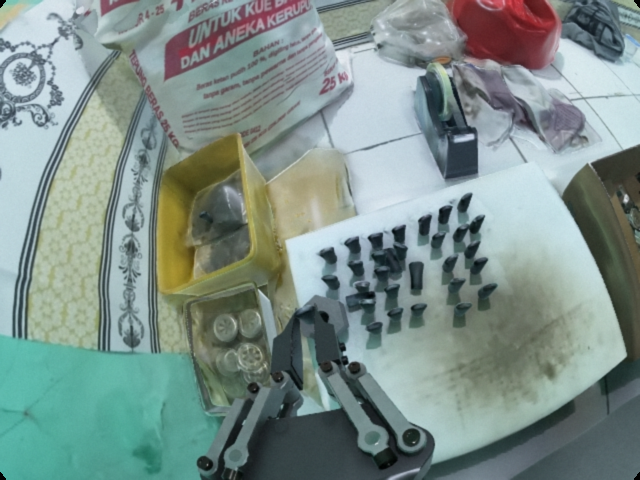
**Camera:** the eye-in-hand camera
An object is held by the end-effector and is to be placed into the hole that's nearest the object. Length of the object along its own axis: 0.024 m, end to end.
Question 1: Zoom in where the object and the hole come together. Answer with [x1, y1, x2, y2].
[240, 270, 340, 370]
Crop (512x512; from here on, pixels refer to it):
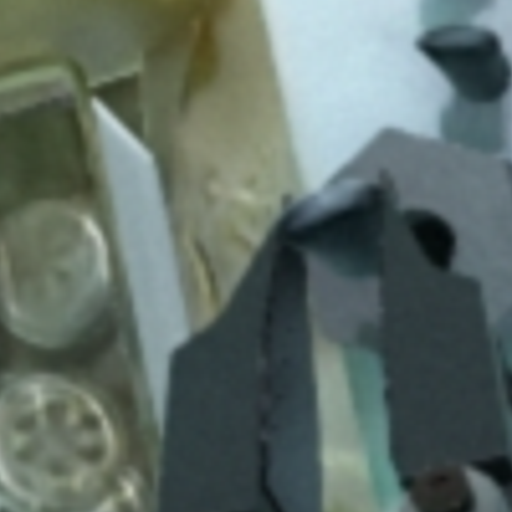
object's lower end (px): [360, 242]
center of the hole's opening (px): [412, 249]
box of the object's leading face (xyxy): [321, 203, 400, 282]
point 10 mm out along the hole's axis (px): [396, 244]
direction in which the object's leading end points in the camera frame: [0.16, 0.44, 0.88]
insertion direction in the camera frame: [0.24, 0.34, 0.91]
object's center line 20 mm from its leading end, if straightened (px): [316, 230]
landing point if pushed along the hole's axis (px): [402, 254]
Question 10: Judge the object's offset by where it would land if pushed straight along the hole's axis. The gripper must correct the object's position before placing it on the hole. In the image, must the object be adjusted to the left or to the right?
To the right
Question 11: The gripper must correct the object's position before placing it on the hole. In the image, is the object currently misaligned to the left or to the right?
To the left
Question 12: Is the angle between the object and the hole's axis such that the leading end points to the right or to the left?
left
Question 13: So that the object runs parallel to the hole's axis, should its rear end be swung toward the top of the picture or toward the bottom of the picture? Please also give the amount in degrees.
down, 5.8 degrees
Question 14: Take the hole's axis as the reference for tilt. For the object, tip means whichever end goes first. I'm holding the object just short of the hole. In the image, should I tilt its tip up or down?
Up
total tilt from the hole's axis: 7.4 degrees
